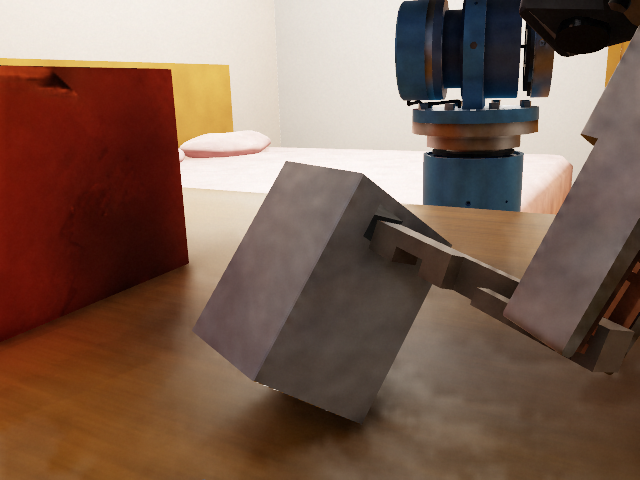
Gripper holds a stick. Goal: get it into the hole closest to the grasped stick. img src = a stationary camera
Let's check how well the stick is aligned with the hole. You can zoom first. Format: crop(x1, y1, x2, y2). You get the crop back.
crop(340, 130, 520, 310)
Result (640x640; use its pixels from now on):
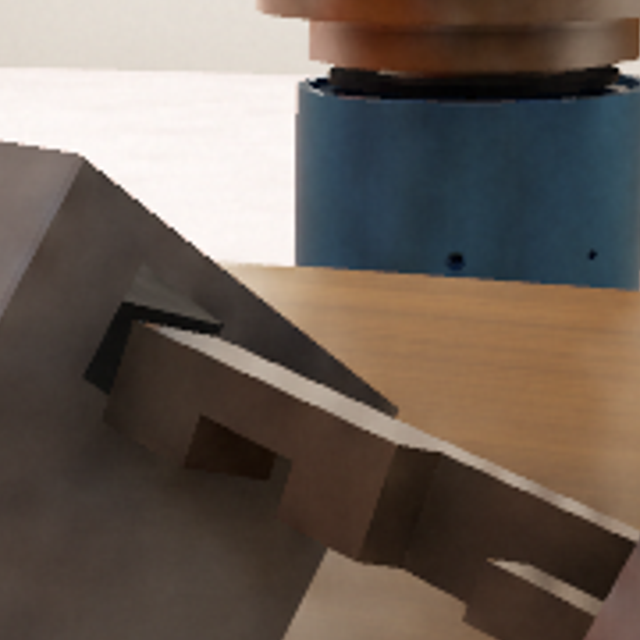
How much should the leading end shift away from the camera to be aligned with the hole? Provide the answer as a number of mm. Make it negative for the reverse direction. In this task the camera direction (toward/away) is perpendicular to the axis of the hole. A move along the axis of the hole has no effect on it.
0
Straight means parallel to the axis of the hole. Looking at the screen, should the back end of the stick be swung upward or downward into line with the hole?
upward
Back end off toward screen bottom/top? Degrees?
Toward screen bottom, 7°
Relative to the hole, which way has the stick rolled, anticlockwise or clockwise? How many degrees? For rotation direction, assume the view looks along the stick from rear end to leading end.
anticlockwise, 19 degrees
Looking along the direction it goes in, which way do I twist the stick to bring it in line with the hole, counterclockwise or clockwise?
Twist it 19° clockwise.
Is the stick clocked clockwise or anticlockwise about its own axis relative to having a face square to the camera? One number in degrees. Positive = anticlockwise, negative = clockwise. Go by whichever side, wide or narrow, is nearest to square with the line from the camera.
12
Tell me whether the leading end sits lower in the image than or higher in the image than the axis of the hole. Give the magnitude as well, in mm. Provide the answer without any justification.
lower, 2 mm
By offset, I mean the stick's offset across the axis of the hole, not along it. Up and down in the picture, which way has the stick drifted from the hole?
Down
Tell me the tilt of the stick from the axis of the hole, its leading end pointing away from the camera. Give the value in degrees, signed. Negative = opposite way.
1
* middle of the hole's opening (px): (154, 350)
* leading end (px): (159, 379)
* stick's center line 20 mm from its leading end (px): (320, 460)
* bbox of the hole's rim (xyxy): [82, 262, 223, 436]
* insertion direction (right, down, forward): [-0.56, -0.19, 0.80]
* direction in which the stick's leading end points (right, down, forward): [-0.51, -0.31, 0.80]
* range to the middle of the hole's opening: 17.2 cm
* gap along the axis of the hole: 2 mm
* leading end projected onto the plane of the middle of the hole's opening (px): (144, 375)
